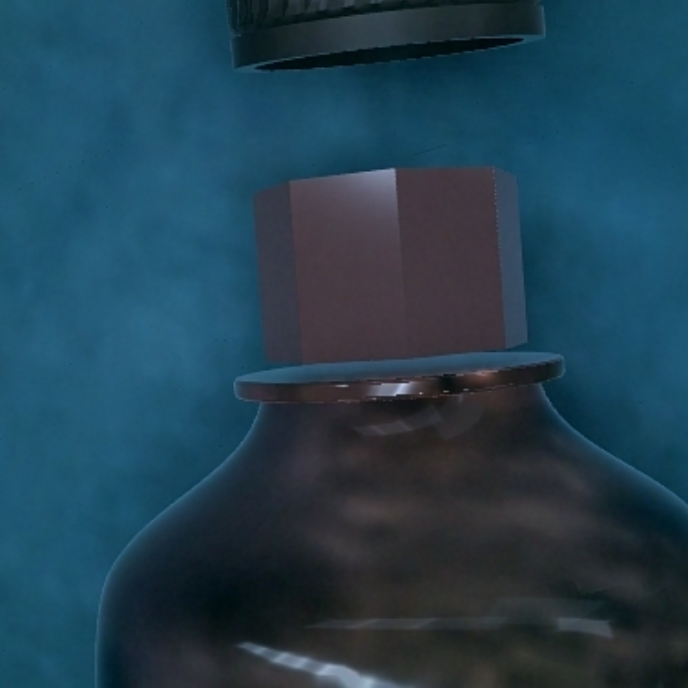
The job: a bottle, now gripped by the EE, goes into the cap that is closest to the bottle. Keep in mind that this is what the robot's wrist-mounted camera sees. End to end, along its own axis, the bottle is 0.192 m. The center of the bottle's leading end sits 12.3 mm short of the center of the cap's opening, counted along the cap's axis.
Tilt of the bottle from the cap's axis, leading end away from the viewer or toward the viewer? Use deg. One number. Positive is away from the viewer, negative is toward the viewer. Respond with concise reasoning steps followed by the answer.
Leading end at (384, 184)
30 mm back along its center line: (407, 494)
If it were straight, that would be at (413, 481)
The difference has a component of 16.5 px toward the viewer
At about 3.41 px/mm, that's 16.5 / 3.41 = 4.8 mm
Its rear end leans asin(4.8 / 30) = 9° that way, so its leading end points away from the viewer
Answer: 9
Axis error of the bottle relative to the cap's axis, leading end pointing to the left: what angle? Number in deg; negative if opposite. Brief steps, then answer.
Leading end at (384, 184)
30 mm back along its center line: (407, 494)
If it were straight, that would be at (413, 481)
The difference has a component of 6.8 px to the left
At about 10.1 px/mm, that's 6.8 / 10.1 = 0.7 mm
Its rear end leans asin(0.7 / 30) = 1° that way, so its leading end points to the right
Answer: -1
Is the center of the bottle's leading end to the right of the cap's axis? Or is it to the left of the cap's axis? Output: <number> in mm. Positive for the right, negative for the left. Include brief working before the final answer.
Leading end at (384, 184), cap at (388, 54)
Gap along the axis ≈ 12.3 mm
Pushed straight in, it lands at (372, 52)
Its miss has a component of 16.1 px to the left
Scale that way ≈ 10.4 px/mm
Offset = 16.1 / 10.4 = 1.5 mm
Answer: -1.5
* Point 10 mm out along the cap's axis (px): (398, 156)
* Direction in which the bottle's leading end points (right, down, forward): [-0.07, -1.00, -0.04]
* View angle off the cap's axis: 87°
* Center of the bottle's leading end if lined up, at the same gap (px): (400, 179)
